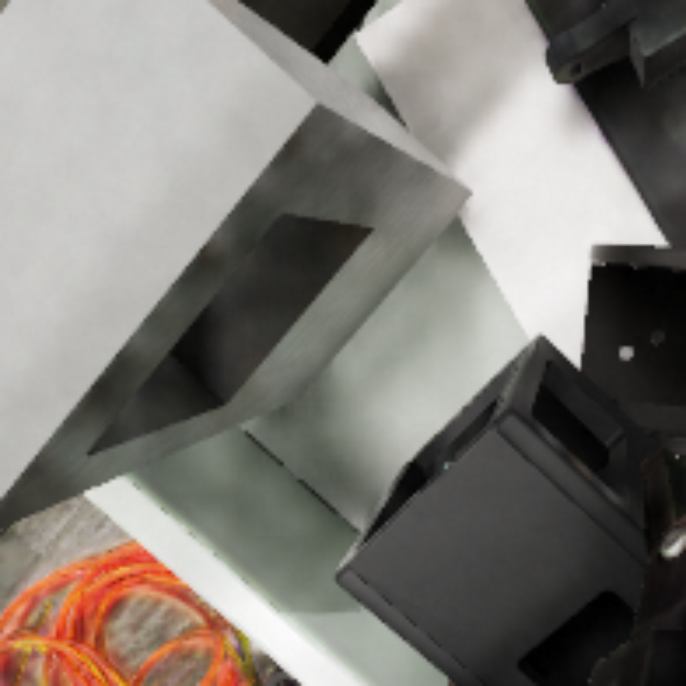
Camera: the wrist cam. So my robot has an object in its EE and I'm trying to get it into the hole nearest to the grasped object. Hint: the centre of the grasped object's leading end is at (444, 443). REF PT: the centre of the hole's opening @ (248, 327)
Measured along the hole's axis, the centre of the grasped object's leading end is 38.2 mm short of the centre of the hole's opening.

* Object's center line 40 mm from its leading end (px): (596, 582)
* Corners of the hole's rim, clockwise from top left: (281, 212), (375, 228), (226, 404), (82, 458)
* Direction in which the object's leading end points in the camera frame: [-0.72, -0.68, -0.15]
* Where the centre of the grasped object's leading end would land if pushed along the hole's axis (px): (289, 304)
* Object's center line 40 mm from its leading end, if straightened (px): (603, 586)

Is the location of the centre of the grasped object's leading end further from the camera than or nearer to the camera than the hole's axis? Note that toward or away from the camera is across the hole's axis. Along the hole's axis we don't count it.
Further

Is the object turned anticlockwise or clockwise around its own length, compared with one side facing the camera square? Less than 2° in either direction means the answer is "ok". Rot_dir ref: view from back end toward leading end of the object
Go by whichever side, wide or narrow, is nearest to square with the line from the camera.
Anticlockwise

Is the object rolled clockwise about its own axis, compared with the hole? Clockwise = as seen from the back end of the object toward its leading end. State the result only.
No

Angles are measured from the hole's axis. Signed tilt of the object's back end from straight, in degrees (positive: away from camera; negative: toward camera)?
+6.6°
